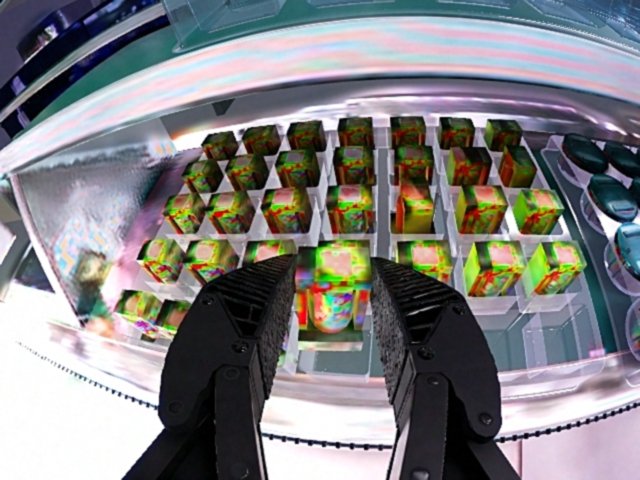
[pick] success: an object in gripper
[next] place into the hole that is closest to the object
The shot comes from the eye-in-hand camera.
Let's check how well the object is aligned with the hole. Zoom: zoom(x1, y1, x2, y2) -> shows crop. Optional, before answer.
zoom(220, 220, 400, 400)
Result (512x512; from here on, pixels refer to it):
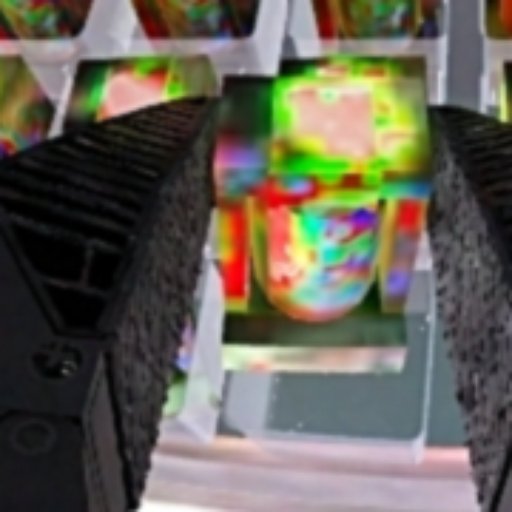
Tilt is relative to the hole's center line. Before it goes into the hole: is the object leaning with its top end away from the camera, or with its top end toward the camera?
away
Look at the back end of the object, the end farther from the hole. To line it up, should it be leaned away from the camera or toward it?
Toward it
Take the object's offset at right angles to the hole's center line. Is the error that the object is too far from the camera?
Yes
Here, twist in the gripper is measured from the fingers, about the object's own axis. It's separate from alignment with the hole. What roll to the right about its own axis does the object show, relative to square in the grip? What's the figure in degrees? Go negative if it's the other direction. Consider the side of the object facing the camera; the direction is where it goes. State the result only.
1.8
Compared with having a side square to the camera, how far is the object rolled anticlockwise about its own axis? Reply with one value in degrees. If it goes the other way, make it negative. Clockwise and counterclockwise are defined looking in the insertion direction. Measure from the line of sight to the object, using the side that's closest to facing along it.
3.4
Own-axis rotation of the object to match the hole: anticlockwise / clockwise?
Clockwise
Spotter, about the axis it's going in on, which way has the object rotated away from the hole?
Counterclockwise
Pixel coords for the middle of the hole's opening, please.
[332, 340]
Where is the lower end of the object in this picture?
[311, 304]
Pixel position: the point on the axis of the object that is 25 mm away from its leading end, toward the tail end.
[316, 228]
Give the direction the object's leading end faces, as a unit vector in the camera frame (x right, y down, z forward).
[-0.01, 0.75, 0.66]
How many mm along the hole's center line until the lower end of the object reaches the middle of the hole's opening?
8 mm
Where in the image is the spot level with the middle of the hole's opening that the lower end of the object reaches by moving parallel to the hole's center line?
[316, 318]
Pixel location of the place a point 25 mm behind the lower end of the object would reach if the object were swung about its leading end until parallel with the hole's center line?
[290, 252]
